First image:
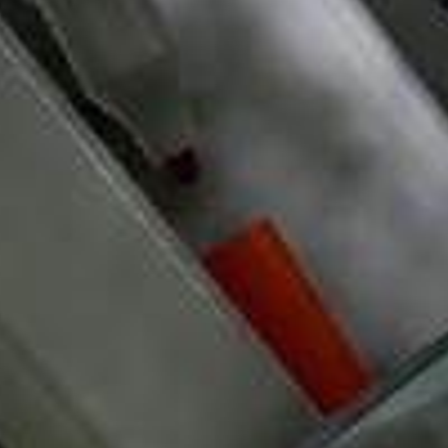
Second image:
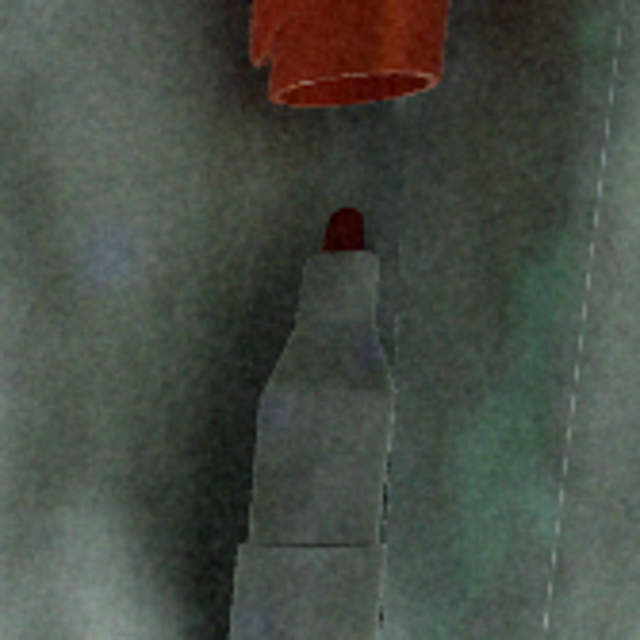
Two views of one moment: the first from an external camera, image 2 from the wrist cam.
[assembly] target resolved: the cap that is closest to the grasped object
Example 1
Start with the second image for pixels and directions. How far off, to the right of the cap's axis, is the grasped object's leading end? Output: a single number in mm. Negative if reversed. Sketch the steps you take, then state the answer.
Leading end at (346, 208), cap at (353, 90)
Gap along the axis ≈ 9.3 mm
Pushed straight in, it lands at (358, 85)
Its miss has a component of 4.3 px to the right
Scale that way ≈ 10.96 px/mm
Offset = 4.3 / 10.96 = 0.4 mm
=> +0.4
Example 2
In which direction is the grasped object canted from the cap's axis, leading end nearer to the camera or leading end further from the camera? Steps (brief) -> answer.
If it were straight, the grasped object would be seen about 85° from end-on
It's seen about 79° from end-on
Its tail end leans 85 - 79 = 6° nearer to the camera, so its leading end points further from the camera
=> further
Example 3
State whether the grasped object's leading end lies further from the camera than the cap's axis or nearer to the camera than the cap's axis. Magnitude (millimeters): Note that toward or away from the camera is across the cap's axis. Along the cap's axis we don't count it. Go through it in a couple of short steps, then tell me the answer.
The second image: leading end at (346, 208), cap at (353, 90)
The first image: leading end at (191, 182), cap at (219, 247)
Let g be the gap along the axis, d the offset away from the second image's camera, and s the offset to the right in the second image
s ≈ 0.4 mm
In the second image it looks 8.9 mm out along the axis: 0.99 g + 0.14 d = 8.9
In the first image it looks 1.7 mm across the axis (right is positive): -0.92 d - 0.39 s = 1.7
Solving: g = 9.3 mm, d = -2.0 mm
=> nearer, 2.0 mm
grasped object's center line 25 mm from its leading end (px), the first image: (103, 12)
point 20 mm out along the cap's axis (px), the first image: (137, 121)
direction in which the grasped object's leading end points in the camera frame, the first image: [0.44, 0.89, 0.13]
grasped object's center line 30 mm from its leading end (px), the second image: (311, 544)
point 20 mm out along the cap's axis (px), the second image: (330, 337)
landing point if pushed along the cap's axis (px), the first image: (229, 240)
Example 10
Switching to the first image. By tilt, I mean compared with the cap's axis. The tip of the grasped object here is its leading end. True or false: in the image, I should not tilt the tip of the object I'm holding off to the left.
True
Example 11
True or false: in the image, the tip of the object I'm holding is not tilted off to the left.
False
